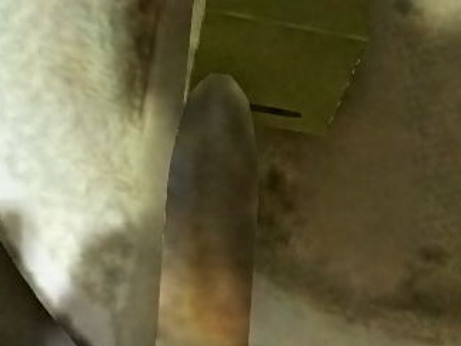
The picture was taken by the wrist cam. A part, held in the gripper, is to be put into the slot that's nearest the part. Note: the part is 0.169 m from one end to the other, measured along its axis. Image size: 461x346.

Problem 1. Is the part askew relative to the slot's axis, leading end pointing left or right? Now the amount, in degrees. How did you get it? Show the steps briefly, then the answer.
Leading end at (221, 74)
30 mm back along its center line: (208, 229)
If it were straight, that would be at (210, 204)
The difference has a component of 2.1 px left
At about 5.36 px/mm, that's 2.1 / 5.36 = 0.4 mm
Its tail end leans asin(0.4 / 30) = 1° that way, so its leading end points right
Answer: Right, 1 degree

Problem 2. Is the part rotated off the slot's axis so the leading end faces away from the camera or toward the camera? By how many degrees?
Toward, 21 degrees

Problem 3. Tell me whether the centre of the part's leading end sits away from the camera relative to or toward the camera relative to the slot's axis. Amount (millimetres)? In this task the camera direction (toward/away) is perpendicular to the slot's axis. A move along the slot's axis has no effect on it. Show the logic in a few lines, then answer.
Leading end at (221, 74), slot at (260, 108)
Gap along the axis ≈ 10.8 mm
Pushed straight in, it lands at (224, 31)
Its miss has a component of 74.5 px toward the camera
Scale that way ≈ 3.57 px/mm
Offset = 74.5 / 3.57 = 20.9 mm
Answer: Toward, 20.9 mm

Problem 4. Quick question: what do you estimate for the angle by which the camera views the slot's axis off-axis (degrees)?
48 degrees

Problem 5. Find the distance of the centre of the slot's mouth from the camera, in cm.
19.7 cm

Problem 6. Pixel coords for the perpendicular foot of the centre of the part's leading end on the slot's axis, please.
(257, 148)
